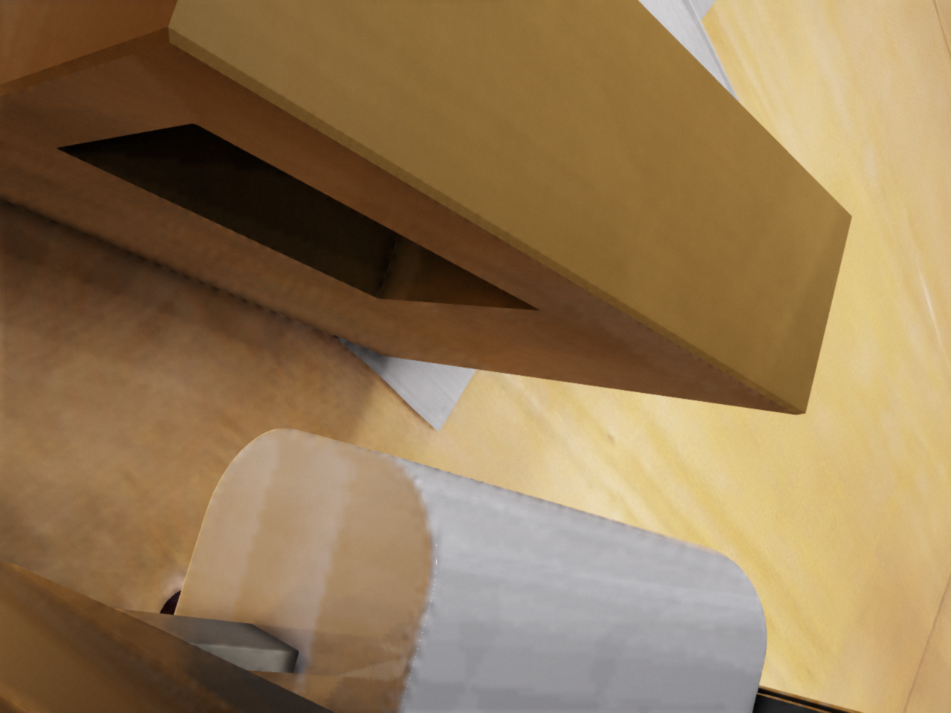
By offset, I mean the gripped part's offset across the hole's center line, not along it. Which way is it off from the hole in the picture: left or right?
Right
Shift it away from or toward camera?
Away
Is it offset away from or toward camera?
Toward
